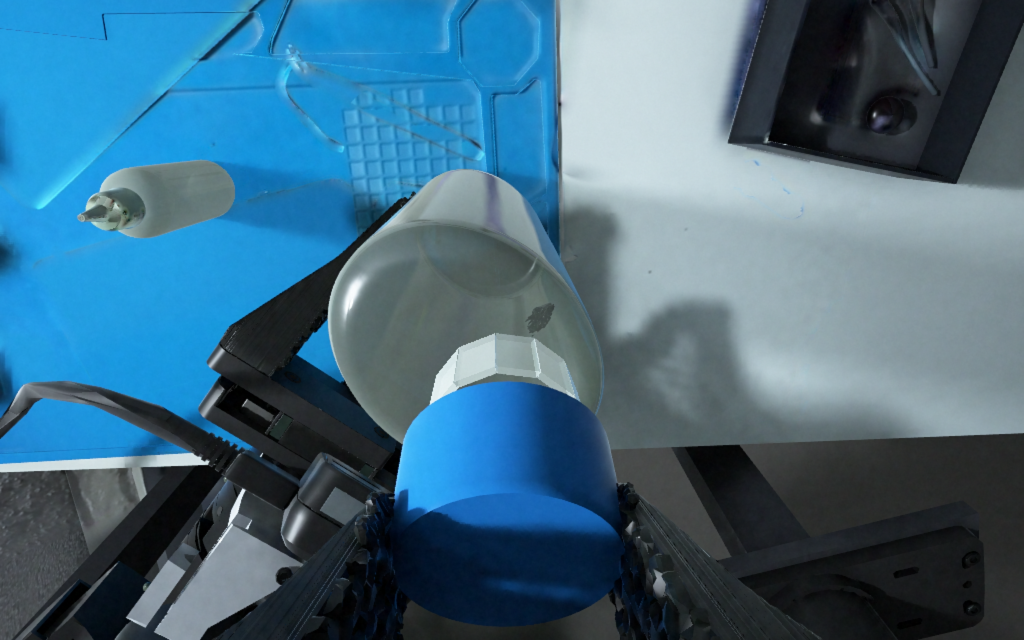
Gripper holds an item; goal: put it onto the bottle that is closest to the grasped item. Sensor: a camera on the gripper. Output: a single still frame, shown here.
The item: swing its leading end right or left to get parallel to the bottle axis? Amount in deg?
left, 1°
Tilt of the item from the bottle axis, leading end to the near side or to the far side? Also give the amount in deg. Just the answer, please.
near side, 17°
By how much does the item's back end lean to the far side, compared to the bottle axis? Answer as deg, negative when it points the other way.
17
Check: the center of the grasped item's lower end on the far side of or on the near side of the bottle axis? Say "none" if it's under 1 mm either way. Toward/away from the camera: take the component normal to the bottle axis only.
none
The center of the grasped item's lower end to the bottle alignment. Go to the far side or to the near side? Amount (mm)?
far side, 0.3 mm
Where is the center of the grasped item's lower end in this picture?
[506, 459]
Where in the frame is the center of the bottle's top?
[506, 443]
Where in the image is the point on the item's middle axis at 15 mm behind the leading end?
[507, 530]
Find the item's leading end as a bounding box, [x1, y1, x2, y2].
[402, 381, 609, 521]
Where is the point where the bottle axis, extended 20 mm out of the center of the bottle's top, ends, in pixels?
[509, 508]
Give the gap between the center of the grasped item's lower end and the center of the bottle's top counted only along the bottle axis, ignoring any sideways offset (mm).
6.2 mm
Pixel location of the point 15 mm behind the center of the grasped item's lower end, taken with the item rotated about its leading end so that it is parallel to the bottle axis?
[508, 511]
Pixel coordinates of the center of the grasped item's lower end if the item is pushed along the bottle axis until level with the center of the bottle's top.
[505, 441]
